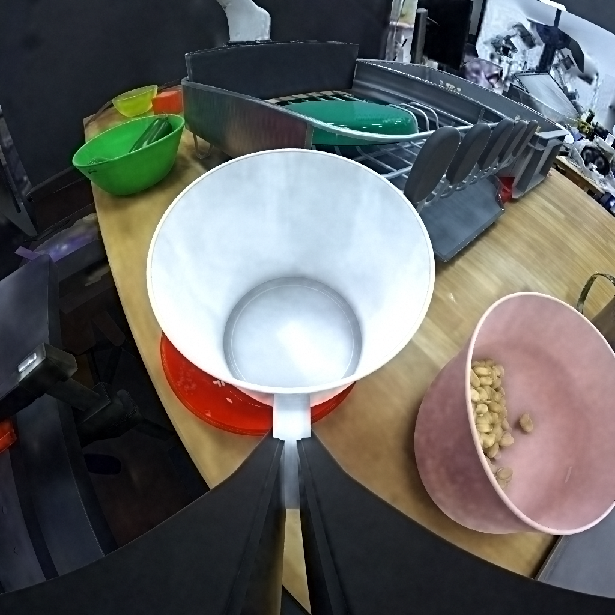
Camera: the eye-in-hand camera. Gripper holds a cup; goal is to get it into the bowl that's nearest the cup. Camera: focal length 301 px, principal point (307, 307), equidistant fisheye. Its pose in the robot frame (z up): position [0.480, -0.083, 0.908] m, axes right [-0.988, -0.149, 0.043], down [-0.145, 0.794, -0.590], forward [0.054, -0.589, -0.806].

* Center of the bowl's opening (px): (260, 332)
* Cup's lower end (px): (292, 339)
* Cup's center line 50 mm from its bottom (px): (291, 293)
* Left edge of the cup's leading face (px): (225, 345)
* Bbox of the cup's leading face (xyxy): [226, 280, 359, 407]
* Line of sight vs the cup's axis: 17.6 degrees
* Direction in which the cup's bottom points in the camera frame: [-0.04, 0.40, 0.91]
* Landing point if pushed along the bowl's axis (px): (292, 348)
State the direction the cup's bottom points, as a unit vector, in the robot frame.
[0.03, -0.21, -0.98]
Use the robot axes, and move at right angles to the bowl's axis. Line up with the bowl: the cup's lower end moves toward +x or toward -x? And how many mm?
+x, 18.1 mm
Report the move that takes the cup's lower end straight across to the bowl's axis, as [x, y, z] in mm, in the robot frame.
[18.1, -6.6, 0.0]
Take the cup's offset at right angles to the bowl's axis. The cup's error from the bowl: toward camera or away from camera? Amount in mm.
Toward camera, 11.4 mm.
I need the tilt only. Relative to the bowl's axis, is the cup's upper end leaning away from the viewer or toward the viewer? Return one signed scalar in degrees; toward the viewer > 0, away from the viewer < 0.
+12.3
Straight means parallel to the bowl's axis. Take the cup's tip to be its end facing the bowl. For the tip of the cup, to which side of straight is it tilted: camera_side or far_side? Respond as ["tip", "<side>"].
["tip", "far_side"]
